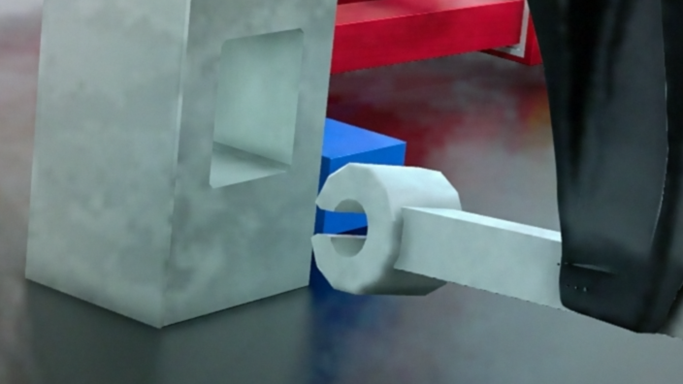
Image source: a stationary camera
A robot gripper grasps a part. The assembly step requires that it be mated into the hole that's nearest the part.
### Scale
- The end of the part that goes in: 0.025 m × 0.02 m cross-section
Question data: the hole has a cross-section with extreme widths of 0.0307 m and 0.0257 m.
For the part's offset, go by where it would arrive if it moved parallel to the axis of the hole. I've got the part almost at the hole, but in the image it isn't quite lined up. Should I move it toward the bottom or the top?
top
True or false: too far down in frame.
True
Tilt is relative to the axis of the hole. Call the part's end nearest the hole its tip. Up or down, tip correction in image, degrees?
Up 3°
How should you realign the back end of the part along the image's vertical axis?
Tilt it down
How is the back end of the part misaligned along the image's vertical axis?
Tilted up
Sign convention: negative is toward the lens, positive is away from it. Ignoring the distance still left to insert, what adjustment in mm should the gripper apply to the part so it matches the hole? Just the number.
-10.8
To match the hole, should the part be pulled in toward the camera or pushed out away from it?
Pulled in
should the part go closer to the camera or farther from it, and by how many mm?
closer to the camera, 10.8 mm
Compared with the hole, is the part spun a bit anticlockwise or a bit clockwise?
clockwise
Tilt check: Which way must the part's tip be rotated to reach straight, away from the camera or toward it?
The tip must be rotated 14° toward the camera.
